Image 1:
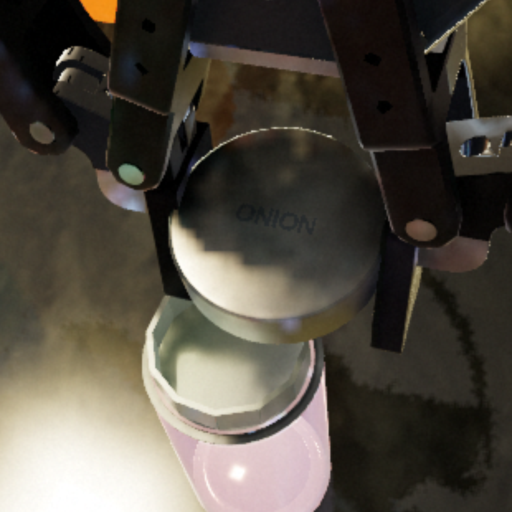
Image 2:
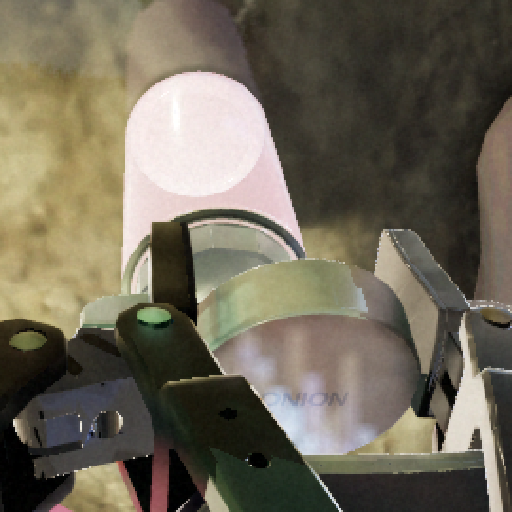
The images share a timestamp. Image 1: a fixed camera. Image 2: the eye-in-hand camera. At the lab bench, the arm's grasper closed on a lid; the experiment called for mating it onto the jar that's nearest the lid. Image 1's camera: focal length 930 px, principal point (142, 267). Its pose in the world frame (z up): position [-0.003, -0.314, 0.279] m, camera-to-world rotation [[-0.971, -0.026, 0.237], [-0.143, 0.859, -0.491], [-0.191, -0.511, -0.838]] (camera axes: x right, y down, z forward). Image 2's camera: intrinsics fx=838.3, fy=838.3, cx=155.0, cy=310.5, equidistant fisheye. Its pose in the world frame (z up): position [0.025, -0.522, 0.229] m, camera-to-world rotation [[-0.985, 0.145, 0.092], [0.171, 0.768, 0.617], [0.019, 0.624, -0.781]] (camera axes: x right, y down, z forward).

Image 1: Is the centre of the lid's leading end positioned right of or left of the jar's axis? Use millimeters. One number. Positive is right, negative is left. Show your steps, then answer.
Leading end at (280, 246), jar at (226, 338)
Gap along the axis ≈ 23.2 mm
Pushed straight on, it lands at (287, 300)
Its miss has a component of 67.1 px right
Scale that way ≈ 4.39 px/mm
Offset = 67.1 / 4.39 = 15.3 mm
=> 15.3
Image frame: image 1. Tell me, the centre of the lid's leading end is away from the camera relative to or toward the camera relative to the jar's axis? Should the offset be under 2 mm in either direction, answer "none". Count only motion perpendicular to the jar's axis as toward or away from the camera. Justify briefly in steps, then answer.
Image 1: leading end at (280, 246), jar at (226, 338)
Image 2: leading end at (293, 344), jar at (221, 319)
Let g be the gap along the axis, d the offset away from image 1's camera, and s the offset to the right in image 1
s ≈ 15.3 mm
In image 1 it looks 15.8 mm out along the axis: 0.46 g + 0.89 d - 0.07 s = 15.8
In image 2 it looks 6.5 mm out along the axis: 0.64 g - 0.74 d - 0.21 s = 6.5
Solving: g = 23.2 mm, d = 7.0 mm
=> Away
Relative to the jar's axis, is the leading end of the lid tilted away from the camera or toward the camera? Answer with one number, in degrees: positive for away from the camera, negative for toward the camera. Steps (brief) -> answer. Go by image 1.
Leading end at (280, 246)
10 mm back along its center line: (276, 225)
If it were straight, that would be at (277, 220)
The difference has a component of 4.4 px toward the camera
At about 4.17 px/mm, that's 4.4 / 4.17 = 1.1 mm
Its rear end leans asin(1.1 / 10) = 6° that way, so its leading end points away from the camera
=> 6
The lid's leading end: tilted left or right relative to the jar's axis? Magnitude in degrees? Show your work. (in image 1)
Leading end at (280, 246)
10 mm back along its center line: (276, 225)
If it were straight, that would be at (277, 220)
The difference has a component of 2.1 px left
At about 5.06 px/mm, that's 2.1 / 5.06 = 0.4 mm
Its rear end leans asin(0.4 / 10) = 2° that way, so its leading end points right
=> Right, 2 degrees
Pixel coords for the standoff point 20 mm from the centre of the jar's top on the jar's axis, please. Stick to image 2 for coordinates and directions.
(229, 382)
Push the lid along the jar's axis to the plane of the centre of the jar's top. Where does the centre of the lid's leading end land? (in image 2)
(277, 271)
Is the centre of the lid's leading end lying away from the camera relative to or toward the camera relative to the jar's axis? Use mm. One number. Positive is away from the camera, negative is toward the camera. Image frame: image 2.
-10.0
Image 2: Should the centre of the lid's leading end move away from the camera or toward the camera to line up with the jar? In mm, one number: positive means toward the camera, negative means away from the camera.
-10.0
